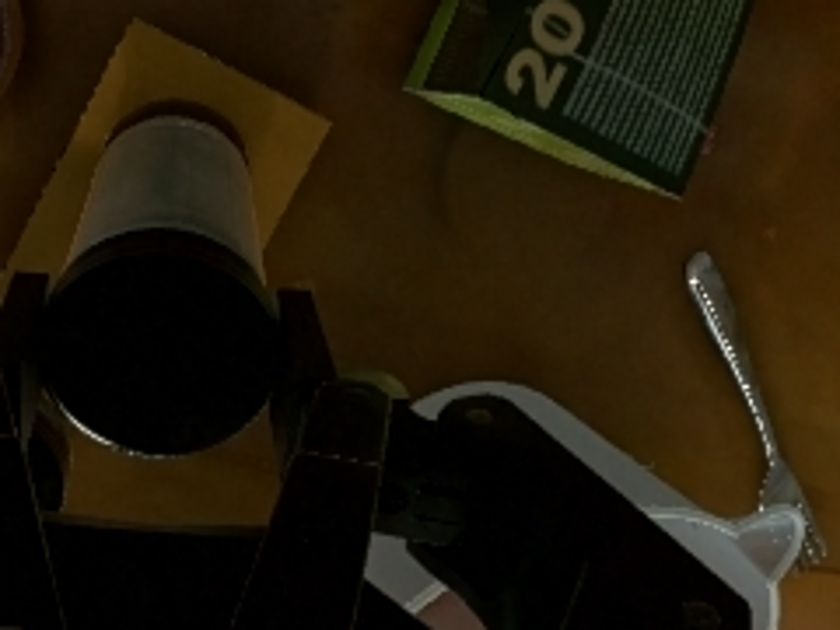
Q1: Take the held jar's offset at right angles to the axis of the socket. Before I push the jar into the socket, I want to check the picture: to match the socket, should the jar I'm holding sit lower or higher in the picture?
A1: higher
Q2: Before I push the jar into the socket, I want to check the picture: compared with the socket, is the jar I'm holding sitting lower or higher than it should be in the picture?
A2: lower
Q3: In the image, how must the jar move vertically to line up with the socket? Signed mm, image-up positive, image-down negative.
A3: +2.4 mm
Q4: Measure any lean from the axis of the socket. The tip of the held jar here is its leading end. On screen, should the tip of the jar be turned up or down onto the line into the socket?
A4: down
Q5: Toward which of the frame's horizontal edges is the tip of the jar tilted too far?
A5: Toward the top edge
